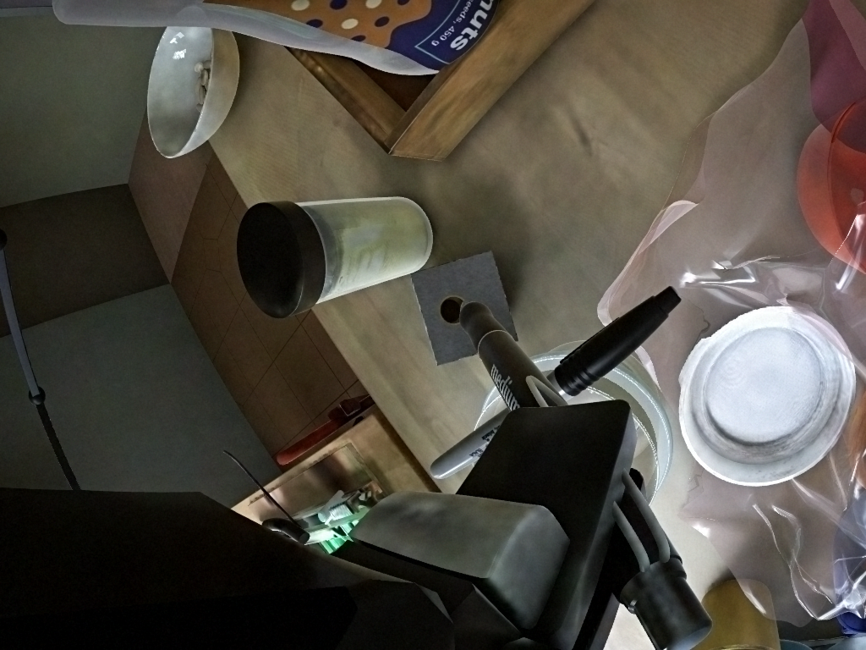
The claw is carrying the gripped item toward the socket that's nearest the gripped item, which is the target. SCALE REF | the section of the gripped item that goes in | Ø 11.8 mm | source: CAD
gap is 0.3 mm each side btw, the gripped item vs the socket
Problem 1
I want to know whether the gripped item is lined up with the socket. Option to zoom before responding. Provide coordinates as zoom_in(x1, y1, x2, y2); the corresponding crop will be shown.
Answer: zoom_in(410, 230, 510, 330)
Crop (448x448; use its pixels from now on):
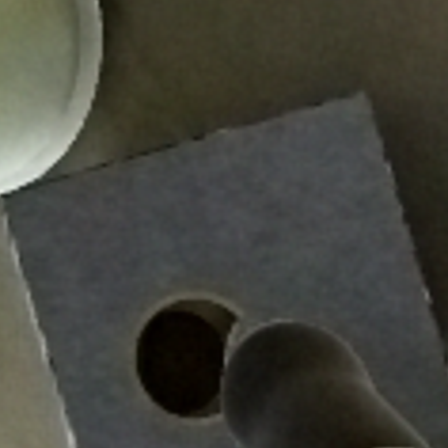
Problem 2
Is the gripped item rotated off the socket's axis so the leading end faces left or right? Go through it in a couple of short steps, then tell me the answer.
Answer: Leading end at (247, 330)
30 mm back along its center line: (316, 428)
If it were straight, that would be at (295, 316)
The difference has a component of 23.7 px right
At about 13.21 px/mm, that's 23.7 / 13.21 = 1.8 mm
Its back end leans asin(1.8 / 30) = 3° that way, so its leading end points left
Answer: left
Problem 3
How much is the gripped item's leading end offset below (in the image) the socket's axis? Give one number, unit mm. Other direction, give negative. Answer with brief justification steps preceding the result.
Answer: Leading end at (247, 330), socket at (195, 358)
Gap along the axis ≈ 25.4 mm
Pushed straight in, it lands at (219, 338)
Its miss has a component of 19.8 px up in the image
Scale that way ≈ 9.61 px/mm
Offset = 19.8 / 9.61 = 2.1 mm
Answer: -2.1
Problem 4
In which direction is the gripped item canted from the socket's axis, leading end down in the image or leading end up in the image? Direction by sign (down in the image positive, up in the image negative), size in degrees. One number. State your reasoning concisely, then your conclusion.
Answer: Leading end at (247, 330)
30 mm back along its center line: (316, 428)
If it were straight, that would be at (295, 316)
The difference has a component of 111.3 px down in the image
At about 13.38 px/mm, that's 111.3 / 13.38 = 8.3 mm
Its back end leans asin(8.3 / 30) = 16° that way, so its leading end points up in the image
Answer: -16
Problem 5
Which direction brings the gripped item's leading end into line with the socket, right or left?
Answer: left
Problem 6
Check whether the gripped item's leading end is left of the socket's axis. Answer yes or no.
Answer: no
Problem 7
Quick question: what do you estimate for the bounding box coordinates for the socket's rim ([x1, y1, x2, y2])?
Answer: [135, 298, 254, 418]
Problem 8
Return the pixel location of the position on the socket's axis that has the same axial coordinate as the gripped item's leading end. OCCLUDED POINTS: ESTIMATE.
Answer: (220, 353)
